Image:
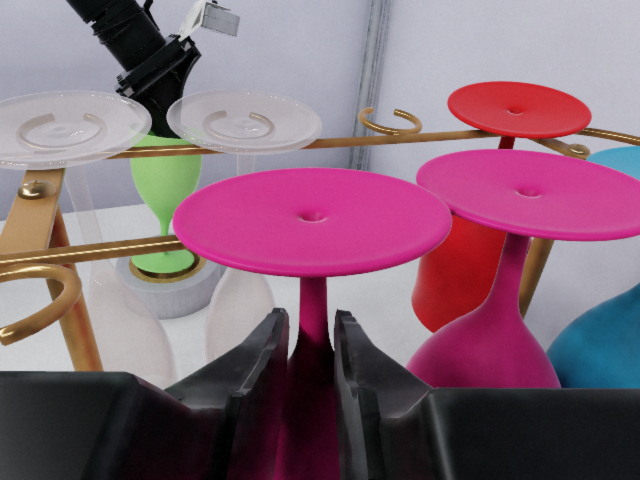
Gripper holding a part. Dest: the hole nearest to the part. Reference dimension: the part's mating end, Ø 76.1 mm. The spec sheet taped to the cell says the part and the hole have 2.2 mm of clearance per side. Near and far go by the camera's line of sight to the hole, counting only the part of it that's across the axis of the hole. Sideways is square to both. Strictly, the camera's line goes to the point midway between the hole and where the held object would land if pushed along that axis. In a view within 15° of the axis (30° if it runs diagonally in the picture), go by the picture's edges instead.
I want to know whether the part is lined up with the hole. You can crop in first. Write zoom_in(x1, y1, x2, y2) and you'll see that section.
zoom_in(50, 110, 300, 360)
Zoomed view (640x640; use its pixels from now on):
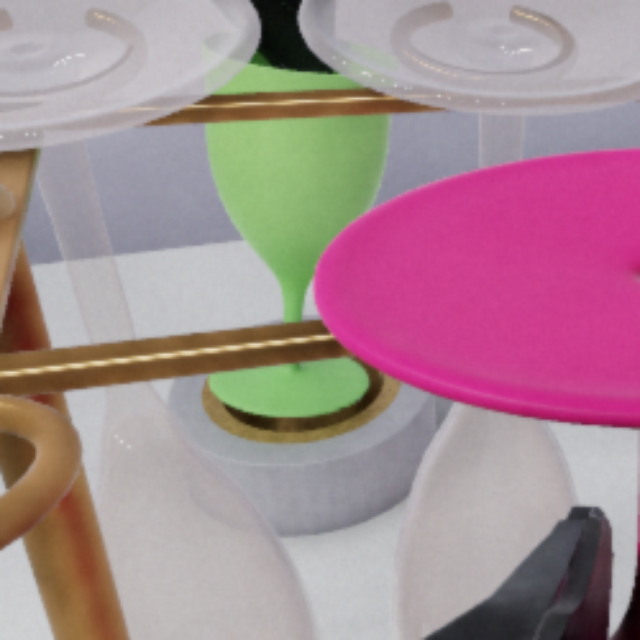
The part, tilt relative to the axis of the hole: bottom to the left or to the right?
Left
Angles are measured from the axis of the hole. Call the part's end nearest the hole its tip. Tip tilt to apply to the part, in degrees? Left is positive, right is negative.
-9°
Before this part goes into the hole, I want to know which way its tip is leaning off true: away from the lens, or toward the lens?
Toward the lens
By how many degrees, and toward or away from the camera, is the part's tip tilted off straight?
8 degrees, toward the camera.
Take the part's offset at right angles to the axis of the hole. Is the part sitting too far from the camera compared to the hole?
No
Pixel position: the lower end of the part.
(290, 381)
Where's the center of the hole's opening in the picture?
(304, 383)
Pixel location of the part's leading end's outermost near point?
(297, 418)
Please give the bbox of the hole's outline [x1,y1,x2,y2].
[220, 338, 384, 432]
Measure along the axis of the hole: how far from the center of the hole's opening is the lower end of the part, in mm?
9 mm
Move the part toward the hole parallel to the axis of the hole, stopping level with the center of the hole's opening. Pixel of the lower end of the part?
(292, 396)
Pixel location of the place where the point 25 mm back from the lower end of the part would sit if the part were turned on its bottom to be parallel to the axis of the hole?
(284, 340)
